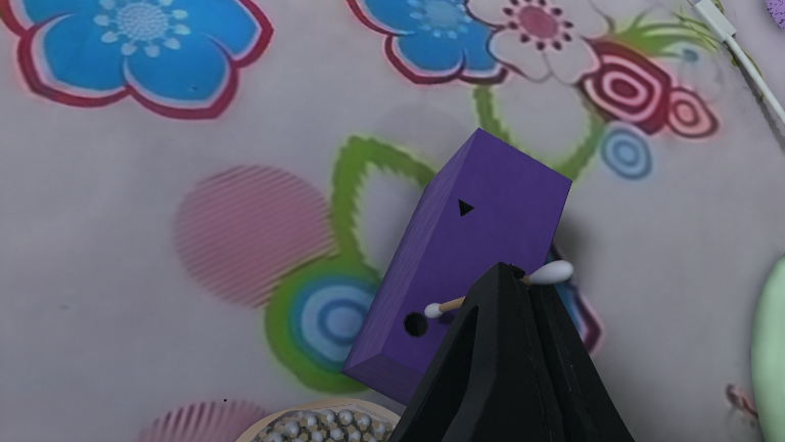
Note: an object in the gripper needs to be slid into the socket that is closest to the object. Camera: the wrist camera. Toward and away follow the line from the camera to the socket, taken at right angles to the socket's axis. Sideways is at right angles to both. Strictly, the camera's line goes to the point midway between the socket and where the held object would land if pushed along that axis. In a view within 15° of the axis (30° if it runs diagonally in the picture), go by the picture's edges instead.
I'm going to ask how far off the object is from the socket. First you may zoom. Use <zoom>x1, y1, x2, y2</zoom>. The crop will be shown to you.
<zoom>380, 270, 490, 380</zoom>
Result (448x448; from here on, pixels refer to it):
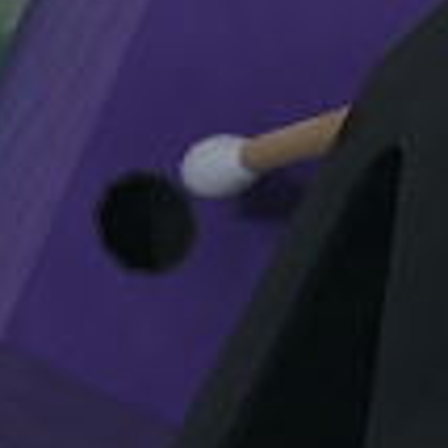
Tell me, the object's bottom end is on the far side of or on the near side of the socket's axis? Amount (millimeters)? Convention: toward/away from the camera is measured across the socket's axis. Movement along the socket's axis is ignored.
far side, 2.1 mm
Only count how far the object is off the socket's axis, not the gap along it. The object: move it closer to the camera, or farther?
Closer
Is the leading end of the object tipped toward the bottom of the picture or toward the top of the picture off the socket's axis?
up
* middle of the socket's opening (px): (145, 223)
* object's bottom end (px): (197, 173)
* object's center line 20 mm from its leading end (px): (321, 135)
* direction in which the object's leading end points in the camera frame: [-0.32, 0.25, 0.91]
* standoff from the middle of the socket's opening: 7.5 mm
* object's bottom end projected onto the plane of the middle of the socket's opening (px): (161, 194)
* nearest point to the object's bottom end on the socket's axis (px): (181, 203)
